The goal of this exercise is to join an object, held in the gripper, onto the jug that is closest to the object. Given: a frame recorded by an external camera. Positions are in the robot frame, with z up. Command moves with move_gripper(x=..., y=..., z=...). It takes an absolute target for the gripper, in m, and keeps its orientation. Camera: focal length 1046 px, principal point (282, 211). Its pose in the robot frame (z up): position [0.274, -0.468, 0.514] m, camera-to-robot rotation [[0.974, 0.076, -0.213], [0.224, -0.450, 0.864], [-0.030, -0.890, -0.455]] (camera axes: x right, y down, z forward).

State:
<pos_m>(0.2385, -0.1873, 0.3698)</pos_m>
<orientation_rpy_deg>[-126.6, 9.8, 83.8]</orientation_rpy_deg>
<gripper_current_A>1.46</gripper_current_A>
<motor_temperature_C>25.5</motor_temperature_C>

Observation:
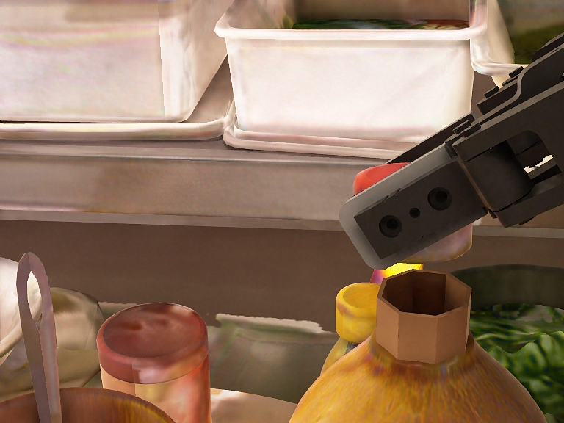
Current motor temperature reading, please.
25.5 C
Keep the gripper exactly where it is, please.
move_gripper(x=0.2385, y=-0.1873, z=0.3698)
